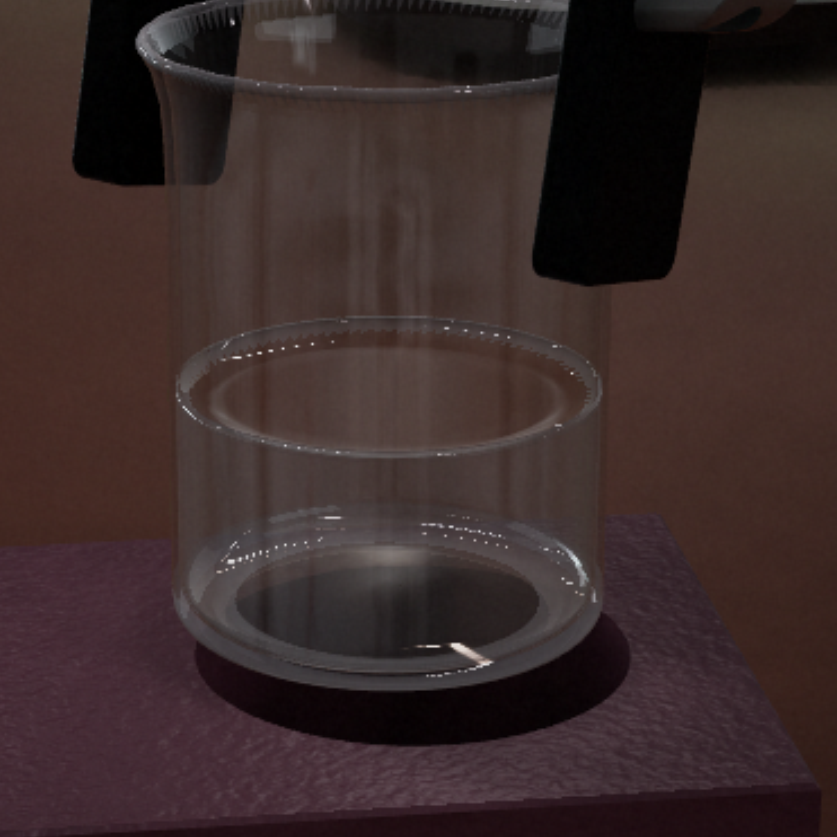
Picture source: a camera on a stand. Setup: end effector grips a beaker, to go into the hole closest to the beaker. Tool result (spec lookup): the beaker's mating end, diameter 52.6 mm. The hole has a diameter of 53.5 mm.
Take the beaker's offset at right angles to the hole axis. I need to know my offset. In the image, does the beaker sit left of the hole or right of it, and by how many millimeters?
Left of it, 3.1 mm
